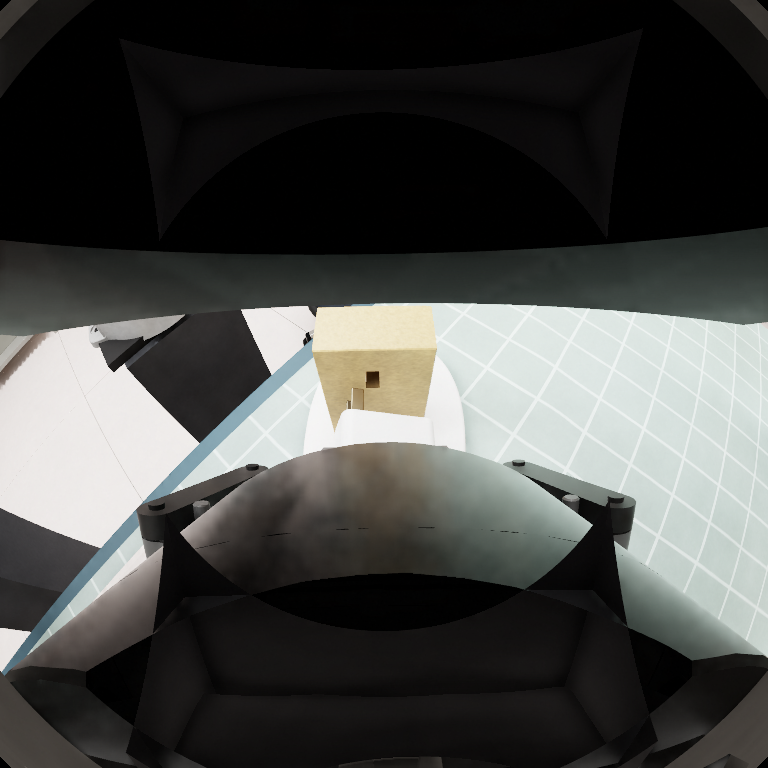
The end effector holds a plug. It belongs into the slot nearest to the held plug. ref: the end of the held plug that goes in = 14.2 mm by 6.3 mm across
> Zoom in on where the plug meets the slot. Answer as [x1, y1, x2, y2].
[300, 350, 420, 470]
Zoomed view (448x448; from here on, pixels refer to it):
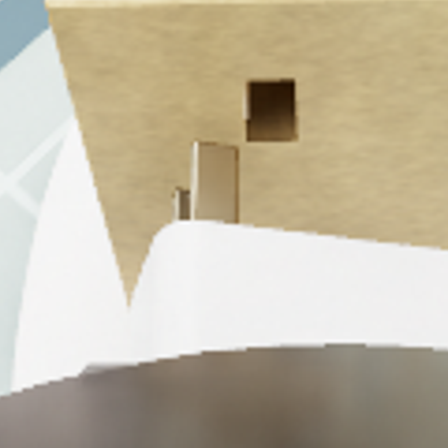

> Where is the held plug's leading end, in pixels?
[205, 169]

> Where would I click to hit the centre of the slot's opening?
[270, 111]

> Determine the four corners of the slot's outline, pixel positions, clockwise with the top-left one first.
[241, 80], [295, 79], [297, 141], [246, 142]

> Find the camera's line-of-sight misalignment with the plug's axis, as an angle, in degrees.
58 degrees

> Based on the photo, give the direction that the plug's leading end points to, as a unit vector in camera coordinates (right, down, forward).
[-0.02, -0.83, 0.55]

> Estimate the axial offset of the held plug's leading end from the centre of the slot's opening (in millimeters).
3.7 mm

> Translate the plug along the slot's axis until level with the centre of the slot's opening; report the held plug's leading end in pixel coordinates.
[206, 146]

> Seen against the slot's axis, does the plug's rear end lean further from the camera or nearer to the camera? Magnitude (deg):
0 degrees

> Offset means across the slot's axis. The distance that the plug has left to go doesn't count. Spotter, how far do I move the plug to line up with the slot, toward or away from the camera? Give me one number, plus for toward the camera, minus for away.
+8.9 mm

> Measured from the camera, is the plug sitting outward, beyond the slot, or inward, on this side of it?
Outward

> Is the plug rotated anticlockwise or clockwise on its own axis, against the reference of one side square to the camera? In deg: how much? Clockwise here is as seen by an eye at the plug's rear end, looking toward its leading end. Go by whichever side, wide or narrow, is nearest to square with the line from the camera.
Clockwise, 11 degrees

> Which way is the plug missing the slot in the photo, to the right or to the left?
It's missing it to the left.

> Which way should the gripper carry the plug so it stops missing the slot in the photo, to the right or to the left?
It should carry it to the right.

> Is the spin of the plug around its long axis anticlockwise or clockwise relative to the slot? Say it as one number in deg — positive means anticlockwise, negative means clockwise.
-16

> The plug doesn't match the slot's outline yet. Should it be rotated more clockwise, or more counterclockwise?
It should be rotated more counterclockwise.

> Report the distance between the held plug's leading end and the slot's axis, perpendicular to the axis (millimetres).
12.4 mm
